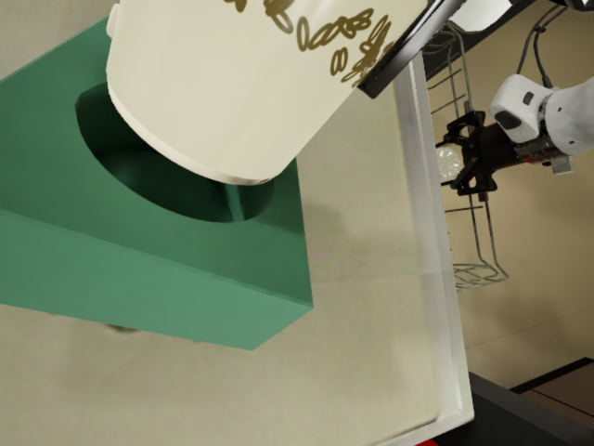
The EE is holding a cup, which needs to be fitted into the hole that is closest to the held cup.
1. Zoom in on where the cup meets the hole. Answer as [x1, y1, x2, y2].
[50, 0, 380, 330]
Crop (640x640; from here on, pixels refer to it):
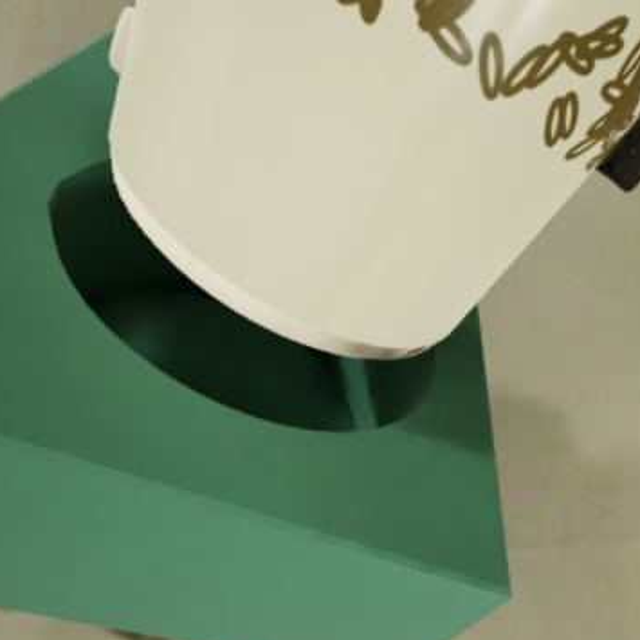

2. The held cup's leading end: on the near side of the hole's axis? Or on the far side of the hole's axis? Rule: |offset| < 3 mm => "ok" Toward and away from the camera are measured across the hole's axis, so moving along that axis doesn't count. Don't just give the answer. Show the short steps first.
Leading end at (299, 245), hole at (278, 283)
Gap along the axis ≈ 5.8 mm
Pushed straight in, it lands at (287, 269)
Its miss has a component of 15.9 px to the far side
Scale that way ≈ 2.99 px/mm
Offset = 15.9 / 2.99 = 5.3 mm
=> Far side

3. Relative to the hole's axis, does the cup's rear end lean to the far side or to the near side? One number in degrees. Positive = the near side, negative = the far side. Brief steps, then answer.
If it were straight, the cup would be seen about 60° from end-on
It's seen about 62° from end-on
Its rear end leans 62 - 60 = 2° to the far side, so its leading end points to the near side
=> -2
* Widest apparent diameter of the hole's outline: 425 px
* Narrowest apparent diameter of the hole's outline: 219 px
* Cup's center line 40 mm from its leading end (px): (416, 27)
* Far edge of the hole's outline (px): (317, 208)
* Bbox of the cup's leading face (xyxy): [112, 134, 434, 365]
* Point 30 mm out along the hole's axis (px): (355, 136)
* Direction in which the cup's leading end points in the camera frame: [-0.59, 0.61, 0.53]
